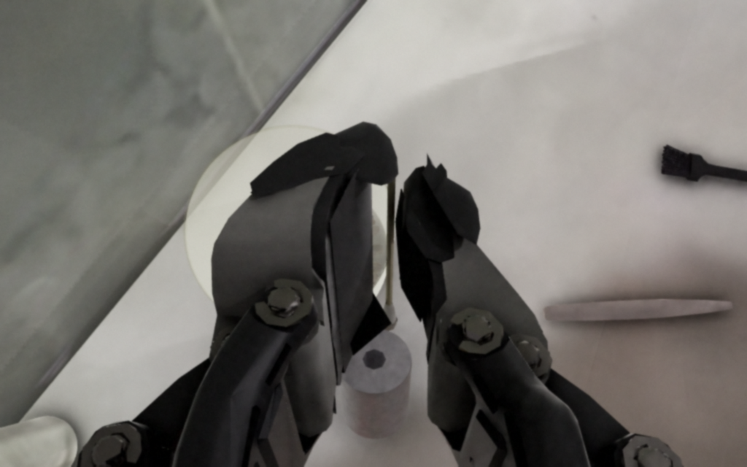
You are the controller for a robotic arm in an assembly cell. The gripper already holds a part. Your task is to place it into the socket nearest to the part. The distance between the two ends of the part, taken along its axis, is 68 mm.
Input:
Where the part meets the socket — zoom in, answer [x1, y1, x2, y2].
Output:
[270, 250, 470, 450]
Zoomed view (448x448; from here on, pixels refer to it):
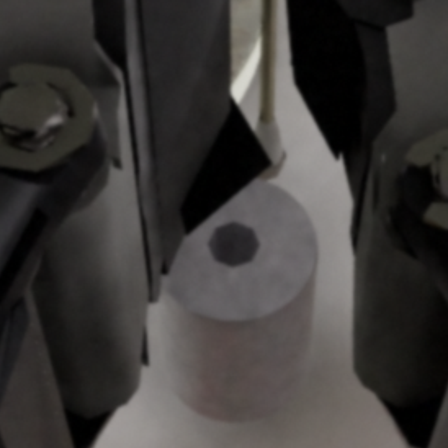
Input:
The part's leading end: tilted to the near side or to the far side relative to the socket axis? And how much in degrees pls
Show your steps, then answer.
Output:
If it were straight, the part would be seen about 35° from end-on
It's seen about 36° from end-on
Its tail end leans 36 - 35 = 1° to the far side, so its leading end points to the near side
So: 1° to the near side
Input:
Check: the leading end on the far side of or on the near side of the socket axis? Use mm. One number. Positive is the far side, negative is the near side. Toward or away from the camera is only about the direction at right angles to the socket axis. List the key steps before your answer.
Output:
Leading end at (265, 173), socket at (233, 244)
Gap along the axis ≈ 27.4 mm
Pushed straight in, it lands at (263, 270)
Its miss has a component of 26.3 px to the near side
Scale that way ≈ 5.38 px/mm
Offset = 26.3 / 5.38 = 4.9 mm
So: -4.9
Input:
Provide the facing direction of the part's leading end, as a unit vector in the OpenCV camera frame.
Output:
[0.01, 0.72, 0.70]
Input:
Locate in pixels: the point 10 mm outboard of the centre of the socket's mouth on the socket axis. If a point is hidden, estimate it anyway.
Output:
(233, 210)
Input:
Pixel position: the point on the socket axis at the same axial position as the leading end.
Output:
(232, 145)
